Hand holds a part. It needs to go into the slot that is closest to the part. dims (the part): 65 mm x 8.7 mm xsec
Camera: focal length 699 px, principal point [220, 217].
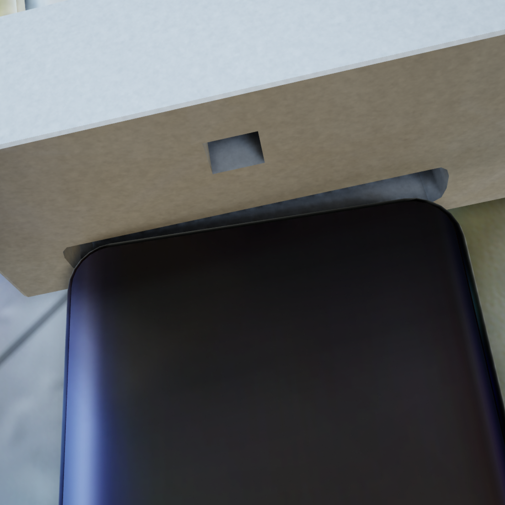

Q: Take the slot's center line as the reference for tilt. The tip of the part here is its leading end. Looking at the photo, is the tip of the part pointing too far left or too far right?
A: It's pointing too far right.
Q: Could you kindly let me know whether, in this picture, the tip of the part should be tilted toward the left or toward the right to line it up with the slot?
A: The tip should be tilted toward the left.
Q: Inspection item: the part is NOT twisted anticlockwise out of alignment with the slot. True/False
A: False
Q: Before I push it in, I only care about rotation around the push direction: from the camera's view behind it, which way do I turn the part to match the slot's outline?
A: Clockwise
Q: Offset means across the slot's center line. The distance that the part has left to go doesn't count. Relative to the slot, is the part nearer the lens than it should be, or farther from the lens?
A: Nearer
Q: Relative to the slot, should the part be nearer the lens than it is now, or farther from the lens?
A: Farther
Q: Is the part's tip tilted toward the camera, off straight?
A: Yes.
